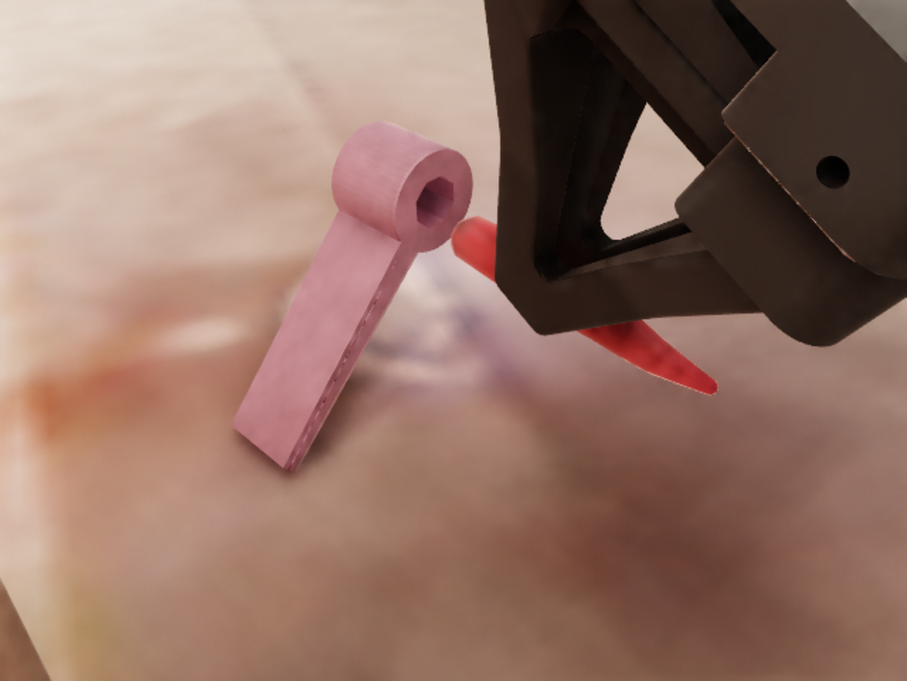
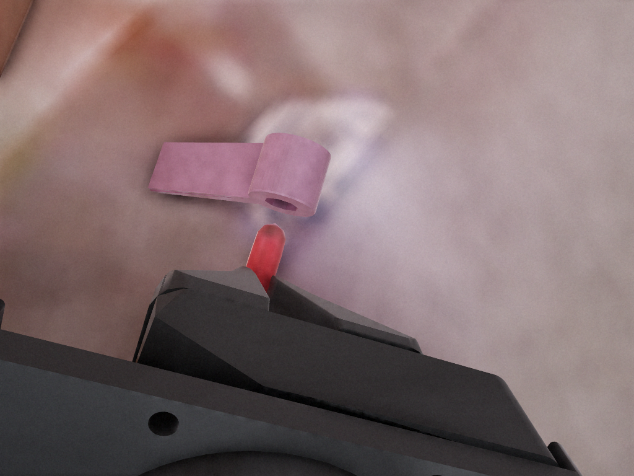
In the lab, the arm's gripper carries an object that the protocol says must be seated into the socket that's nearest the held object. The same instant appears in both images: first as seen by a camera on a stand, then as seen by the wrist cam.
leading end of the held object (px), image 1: x=455, y=228
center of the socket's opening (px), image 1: x=435, y=202
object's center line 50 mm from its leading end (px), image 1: x=663, y=358
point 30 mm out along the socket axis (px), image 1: x=550, y=257
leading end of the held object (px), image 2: x=275, y=223
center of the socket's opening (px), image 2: x=281, y=204
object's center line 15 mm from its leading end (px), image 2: x=261, y=268
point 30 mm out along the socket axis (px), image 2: x=253, y=296
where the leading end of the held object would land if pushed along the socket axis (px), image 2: x=279, y=207
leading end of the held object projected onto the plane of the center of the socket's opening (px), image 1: x=436, y=219
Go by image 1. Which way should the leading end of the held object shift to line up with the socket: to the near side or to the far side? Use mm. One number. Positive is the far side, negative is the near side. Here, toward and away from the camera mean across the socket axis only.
-3
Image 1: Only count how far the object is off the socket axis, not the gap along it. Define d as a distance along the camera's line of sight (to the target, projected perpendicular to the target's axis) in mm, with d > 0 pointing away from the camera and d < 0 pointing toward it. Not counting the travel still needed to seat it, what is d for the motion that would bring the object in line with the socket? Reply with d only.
-3
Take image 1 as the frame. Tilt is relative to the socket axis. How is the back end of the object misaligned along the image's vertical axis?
Tilted down
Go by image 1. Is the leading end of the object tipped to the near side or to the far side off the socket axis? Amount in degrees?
near side, 5.6°
